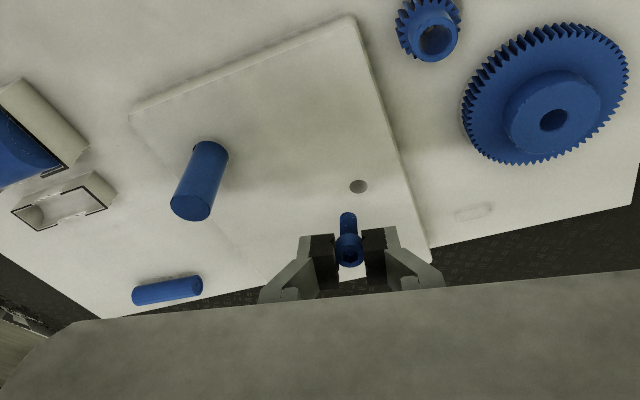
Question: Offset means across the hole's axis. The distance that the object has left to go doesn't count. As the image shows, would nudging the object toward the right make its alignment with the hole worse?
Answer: No

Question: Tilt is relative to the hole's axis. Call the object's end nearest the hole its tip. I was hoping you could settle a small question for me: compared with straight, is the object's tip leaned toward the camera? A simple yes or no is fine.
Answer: No

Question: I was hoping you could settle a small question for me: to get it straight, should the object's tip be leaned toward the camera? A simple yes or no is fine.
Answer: Yes

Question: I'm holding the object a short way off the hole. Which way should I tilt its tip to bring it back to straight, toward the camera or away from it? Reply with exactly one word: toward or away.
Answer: toward

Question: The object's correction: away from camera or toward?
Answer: Toward the camera.
